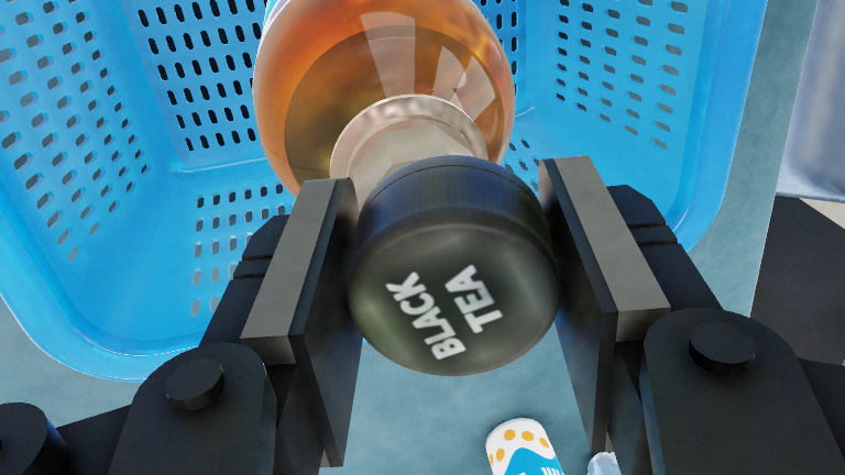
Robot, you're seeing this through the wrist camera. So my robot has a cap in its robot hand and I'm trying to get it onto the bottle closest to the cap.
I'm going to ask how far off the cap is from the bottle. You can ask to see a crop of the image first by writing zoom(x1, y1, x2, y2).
zoom(270, 70, 600, 400)
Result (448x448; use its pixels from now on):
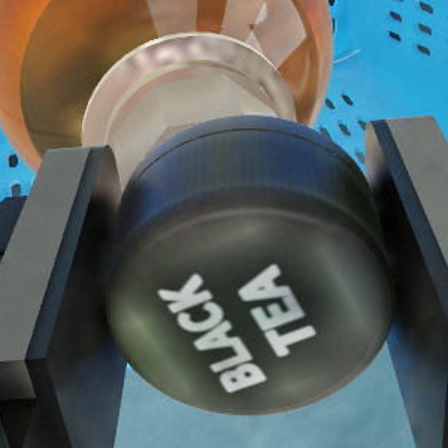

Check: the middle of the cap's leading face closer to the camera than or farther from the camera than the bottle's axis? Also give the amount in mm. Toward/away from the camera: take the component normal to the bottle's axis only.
Closer, 1.7 mm

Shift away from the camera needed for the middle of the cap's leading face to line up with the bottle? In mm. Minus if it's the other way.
1.7

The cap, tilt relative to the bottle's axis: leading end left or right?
Right

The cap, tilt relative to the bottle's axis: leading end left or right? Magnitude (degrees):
Right, 11°

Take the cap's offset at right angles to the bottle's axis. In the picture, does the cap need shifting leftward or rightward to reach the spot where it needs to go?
It needs shifting leftward.

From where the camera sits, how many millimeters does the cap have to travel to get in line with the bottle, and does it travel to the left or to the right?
2.4 mm, to the left
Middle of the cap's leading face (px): (246, 230)
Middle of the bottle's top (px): (213, 200)
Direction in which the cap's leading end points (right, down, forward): [0.02, -0.56, 0.83]
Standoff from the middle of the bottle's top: 11.2 mm
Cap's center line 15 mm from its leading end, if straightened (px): (279, 310)
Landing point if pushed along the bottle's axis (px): (226, 182)
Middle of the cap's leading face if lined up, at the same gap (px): (231, 248)
